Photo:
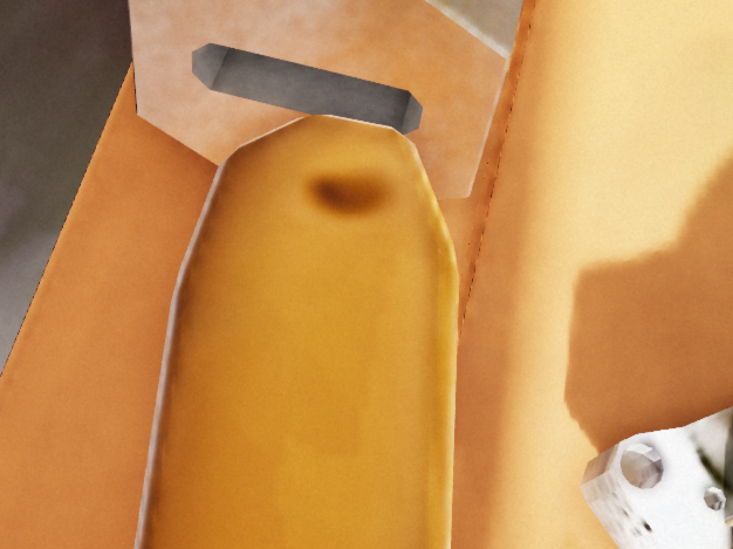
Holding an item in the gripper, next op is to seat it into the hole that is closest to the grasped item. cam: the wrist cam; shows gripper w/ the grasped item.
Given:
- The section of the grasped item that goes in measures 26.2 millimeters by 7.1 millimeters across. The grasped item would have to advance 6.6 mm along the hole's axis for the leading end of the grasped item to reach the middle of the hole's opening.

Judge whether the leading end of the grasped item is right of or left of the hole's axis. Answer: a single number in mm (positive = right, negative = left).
5
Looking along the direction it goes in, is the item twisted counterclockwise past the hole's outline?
Yes.
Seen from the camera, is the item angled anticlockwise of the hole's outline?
Yes
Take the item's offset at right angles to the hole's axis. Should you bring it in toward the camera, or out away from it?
Out away from it
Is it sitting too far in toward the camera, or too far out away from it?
Too far in toward the camera
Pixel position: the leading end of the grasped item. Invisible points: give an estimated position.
(338, 124)
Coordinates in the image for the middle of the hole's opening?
(304, 89)
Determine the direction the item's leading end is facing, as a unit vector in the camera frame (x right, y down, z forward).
[0.11, -0.74, 0.66]
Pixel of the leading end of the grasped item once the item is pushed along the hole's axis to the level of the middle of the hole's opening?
(352, 81)
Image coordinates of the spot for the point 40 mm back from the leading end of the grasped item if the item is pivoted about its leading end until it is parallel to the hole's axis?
(223, 469)
